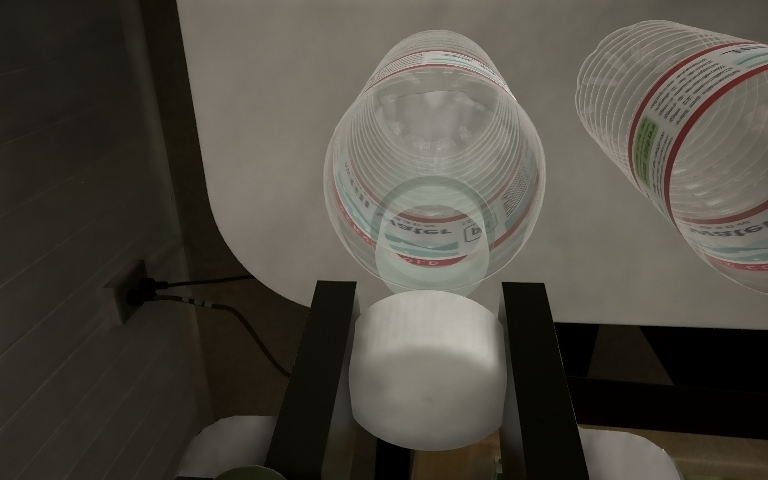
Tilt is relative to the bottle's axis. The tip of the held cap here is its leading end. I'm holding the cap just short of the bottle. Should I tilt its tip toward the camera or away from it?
Away from the camera.

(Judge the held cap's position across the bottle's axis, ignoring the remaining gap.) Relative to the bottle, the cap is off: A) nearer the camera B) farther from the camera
B
